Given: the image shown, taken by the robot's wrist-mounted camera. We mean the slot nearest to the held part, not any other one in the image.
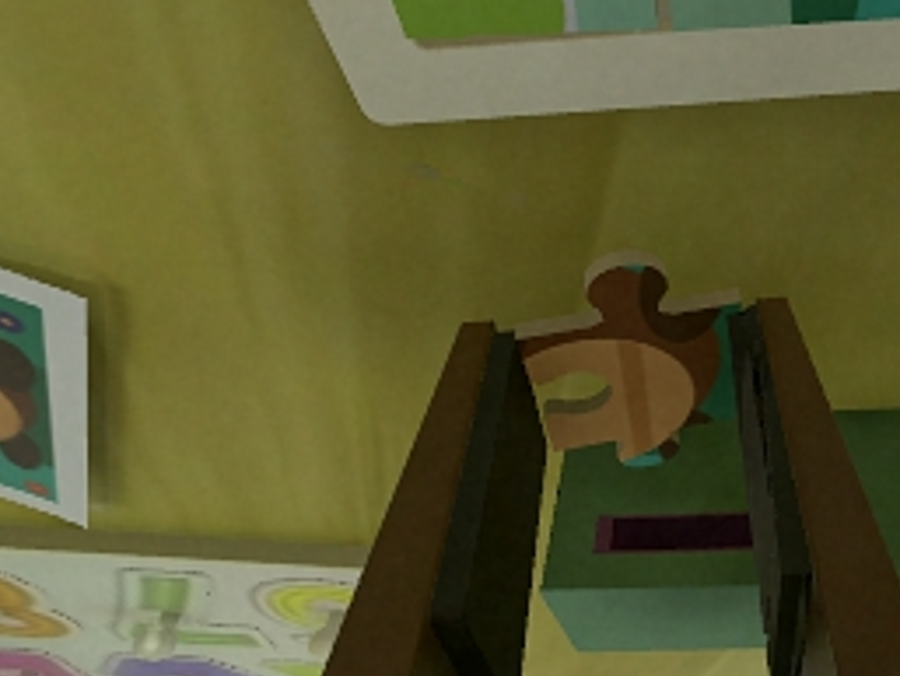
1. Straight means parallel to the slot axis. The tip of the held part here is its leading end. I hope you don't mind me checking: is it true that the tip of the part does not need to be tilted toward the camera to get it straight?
No
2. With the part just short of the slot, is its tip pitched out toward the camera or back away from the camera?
Back away from the camera
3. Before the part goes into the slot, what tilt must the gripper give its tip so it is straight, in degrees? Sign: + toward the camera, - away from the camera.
+3°
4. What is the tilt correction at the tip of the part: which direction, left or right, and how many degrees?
Right, 3°
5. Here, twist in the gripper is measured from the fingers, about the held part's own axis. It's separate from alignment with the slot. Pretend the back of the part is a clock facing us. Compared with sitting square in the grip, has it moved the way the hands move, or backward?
It has moved backward, 6°.
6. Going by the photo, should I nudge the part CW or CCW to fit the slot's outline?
Nudge it 12° CW.
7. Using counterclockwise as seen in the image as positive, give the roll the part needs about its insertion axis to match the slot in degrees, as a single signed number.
-12
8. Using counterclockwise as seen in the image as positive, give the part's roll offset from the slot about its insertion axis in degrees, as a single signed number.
12
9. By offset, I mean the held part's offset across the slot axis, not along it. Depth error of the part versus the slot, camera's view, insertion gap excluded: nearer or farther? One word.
farther
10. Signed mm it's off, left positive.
5.8 mm
